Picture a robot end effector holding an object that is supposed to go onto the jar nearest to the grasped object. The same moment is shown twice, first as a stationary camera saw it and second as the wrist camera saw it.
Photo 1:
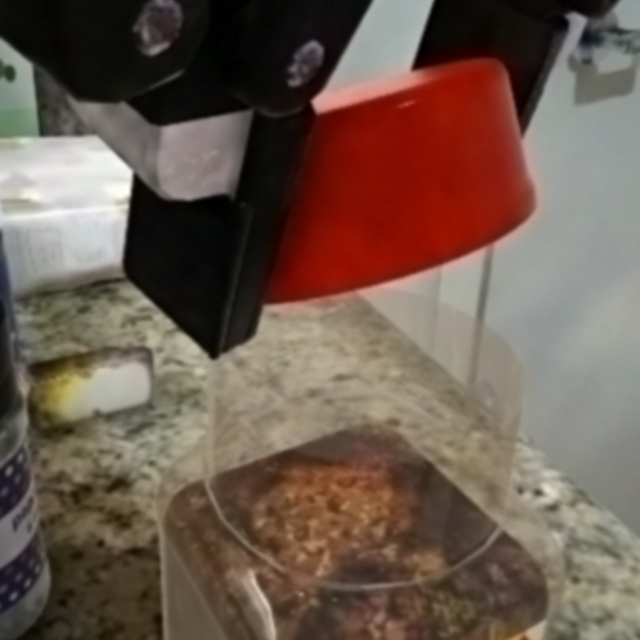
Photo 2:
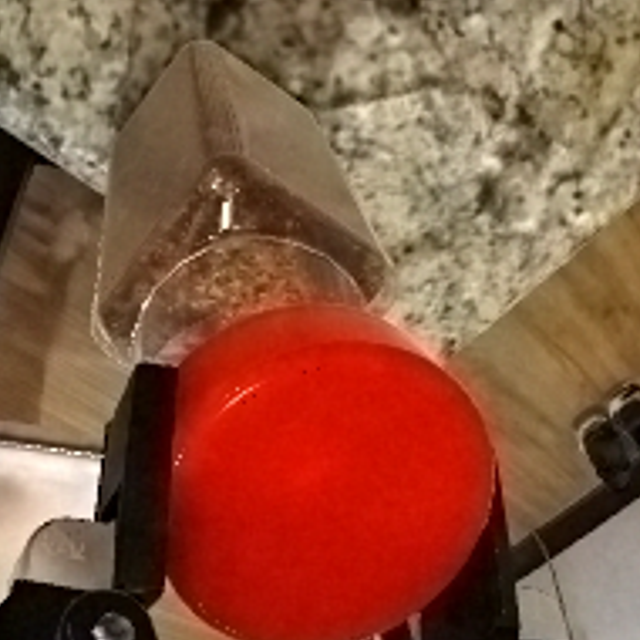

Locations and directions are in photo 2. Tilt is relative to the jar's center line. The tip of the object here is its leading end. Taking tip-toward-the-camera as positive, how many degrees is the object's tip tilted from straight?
-18 degrees
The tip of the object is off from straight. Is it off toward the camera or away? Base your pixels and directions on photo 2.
away
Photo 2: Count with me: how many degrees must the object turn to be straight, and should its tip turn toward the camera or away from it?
18 degrees, toward the camera.
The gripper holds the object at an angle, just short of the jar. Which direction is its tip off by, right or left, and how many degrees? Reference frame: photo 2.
Left, 9 degrees
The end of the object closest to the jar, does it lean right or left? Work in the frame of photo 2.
It leans left.
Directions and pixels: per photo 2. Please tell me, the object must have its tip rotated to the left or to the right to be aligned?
To the right.
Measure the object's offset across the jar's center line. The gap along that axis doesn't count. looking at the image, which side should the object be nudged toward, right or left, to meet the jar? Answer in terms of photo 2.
left
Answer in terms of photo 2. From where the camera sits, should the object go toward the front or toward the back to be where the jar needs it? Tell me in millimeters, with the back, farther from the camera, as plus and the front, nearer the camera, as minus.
+3.6 mm
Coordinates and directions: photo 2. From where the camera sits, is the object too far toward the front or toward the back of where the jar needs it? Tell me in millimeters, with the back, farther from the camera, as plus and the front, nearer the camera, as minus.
-3.6 mm
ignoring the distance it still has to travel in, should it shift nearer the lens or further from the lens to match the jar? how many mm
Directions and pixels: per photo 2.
further from the lens, 3.6 mm
